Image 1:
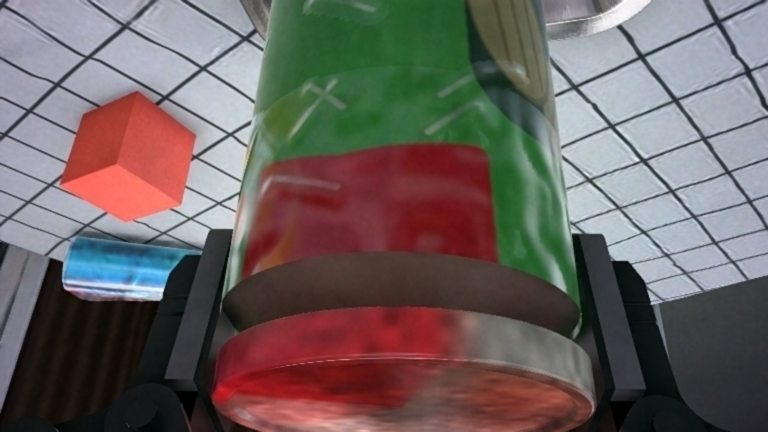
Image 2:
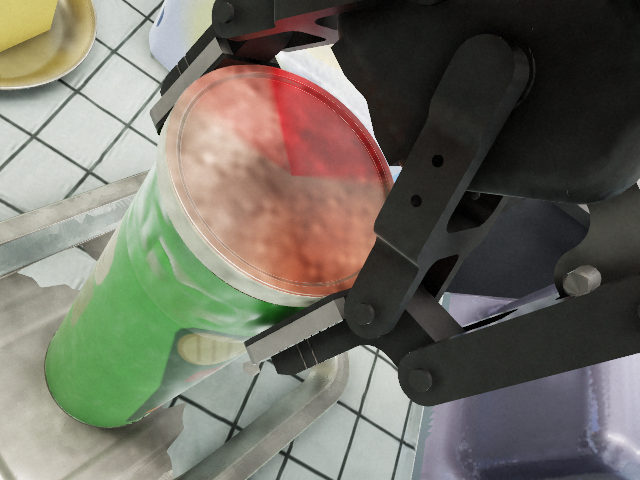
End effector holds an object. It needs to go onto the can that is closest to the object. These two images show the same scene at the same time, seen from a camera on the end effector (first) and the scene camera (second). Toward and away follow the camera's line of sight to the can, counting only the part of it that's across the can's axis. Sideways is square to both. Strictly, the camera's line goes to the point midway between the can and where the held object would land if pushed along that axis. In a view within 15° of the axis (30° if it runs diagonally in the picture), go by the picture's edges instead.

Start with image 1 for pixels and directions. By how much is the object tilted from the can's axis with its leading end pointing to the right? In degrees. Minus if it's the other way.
0

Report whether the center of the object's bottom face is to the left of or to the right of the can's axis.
Right

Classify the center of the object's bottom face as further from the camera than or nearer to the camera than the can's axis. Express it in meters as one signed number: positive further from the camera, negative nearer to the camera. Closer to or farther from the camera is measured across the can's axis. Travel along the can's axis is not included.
0.003

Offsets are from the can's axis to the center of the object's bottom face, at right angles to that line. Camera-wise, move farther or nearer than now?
Nearer
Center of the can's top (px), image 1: (399, 323)
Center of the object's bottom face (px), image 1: (402, 374)
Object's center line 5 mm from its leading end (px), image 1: (402, 401)
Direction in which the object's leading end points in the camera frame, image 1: [0.03, -0.87, 0.50]
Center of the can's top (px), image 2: (276, 196)
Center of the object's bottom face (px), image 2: (281, 186)
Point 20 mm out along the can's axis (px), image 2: (310, 161)
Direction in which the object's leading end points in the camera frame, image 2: [-0.51, 0.40, 0.76]
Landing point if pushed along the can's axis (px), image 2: (267, 200)
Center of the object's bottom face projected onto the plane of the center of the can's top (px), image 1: (403, 329)

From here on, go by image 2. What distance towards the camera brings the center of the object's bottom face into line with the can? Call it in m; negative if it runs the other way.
-0.003

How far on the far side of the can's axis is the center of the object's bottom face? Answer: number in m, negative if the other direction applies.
-0.003
